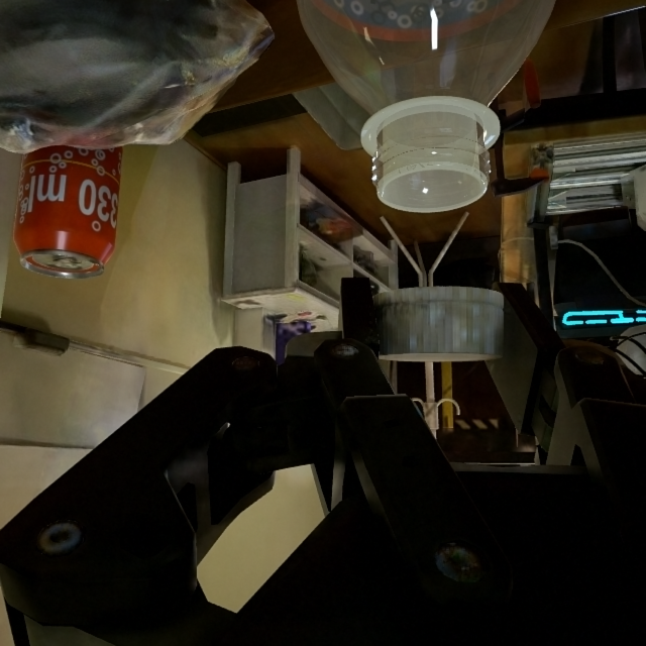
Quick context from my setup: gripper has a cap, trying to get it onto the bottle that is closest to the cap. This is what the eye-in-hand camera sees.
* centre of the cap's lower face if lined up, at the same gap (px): [434, 284]
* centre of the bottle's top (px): [431, 191]
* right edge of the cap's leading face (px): [503, 295]
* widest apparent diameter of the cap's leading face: 130 px
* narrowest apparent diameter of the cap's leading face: 21 px
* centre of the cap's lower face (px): [437, 296]

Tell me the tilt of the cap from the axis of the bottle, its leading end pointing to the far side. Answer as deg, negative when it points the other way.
-6

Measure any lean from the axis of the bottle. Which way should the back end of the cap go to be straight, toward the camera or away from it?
Toward the camera, by 6°.

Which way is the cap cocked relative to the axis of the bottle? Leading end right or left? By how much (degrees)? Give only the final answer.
right, 1°
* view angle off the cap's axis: 81°

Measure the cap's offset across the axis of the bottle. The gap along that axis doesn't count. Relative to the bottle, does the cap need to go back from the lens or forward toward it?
Forward toward the lens, 10.6 mm.

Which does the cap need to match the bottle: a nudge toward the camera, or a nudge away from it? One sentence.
It needs a nudge toward the camera.

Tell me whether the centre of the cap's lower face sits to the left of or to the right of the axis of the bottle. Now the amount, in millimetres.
right, 0.5 mm
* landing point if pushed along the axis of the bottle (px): [434, 209]
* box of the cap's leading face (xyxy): [372, 285, 503, 306]
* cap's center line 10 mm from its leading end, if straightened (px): [438, 338]
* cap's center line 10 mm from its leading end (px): [437, 338]
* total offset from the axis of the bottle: 10.6 mm
